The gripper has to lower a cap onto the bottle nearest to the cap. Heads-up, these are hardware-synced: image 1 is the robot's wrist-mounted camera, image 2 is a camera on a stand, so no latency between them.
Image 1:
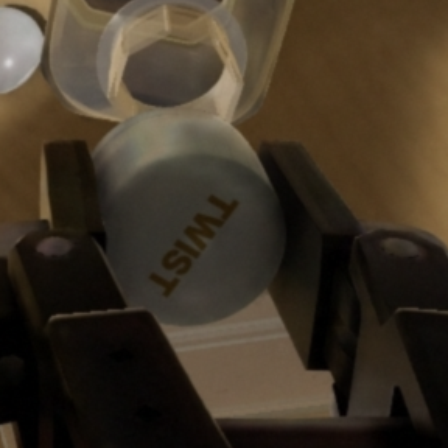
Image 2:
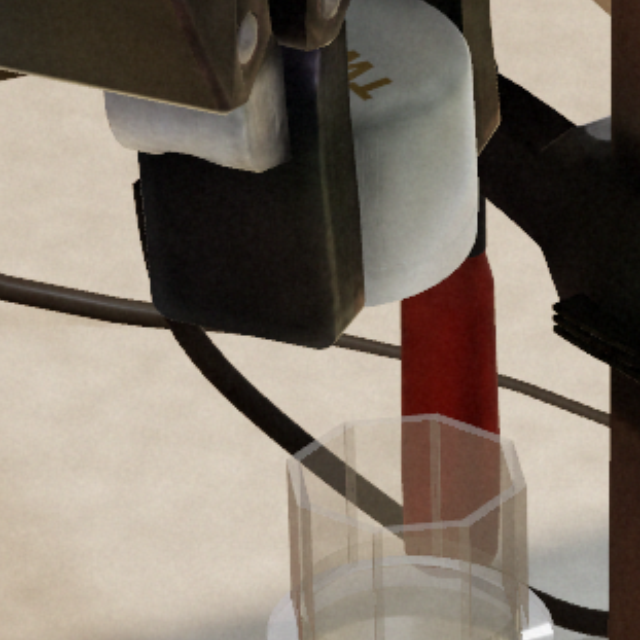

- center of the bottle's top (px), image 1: [174, 92]
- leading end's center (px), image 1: [169, 193]
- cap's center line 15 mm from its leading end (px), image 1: [183, 227]
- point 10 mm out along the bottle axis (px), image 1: [177, 110]
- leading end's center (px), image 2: [330, 222]
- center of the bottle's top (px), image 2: [405, 472]
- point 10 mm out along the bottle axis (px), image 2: [403, 391]
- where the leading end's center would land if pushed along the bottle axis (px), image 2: [337, 450]
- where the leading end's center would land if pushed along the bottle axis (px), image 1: [163, 133]
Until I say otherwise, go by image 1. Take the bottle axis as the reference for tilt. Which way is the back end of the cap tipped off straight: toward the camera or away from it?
The back end is tipped toward the camera.
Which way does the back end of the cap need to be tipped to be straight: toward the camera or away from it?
The back end needs to be tipped away from the camera.
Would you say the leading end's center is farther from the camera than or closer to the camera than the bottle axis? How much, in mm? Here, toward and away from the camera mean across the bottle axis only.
8.4 mm farther
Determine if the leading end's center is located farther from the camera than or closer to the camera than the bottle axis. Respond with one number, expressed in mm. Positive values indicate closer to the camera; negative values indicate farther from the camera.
-8.4
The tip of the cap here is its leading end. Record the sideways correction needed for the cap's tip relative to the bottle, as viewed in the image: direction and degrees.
Right, 6.3°
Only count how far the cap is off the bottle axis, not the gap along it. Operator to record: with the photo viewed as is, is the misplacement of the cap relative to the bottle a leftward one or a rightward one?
Leftward
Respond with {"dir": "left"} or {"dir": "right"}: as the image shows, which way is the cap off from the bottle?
{"dir": "left"}
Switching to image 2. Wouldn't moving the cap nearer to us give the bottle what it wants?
Yes
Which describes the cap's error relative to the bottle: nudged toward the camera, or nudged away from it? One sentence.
It's nudged away from the camera.
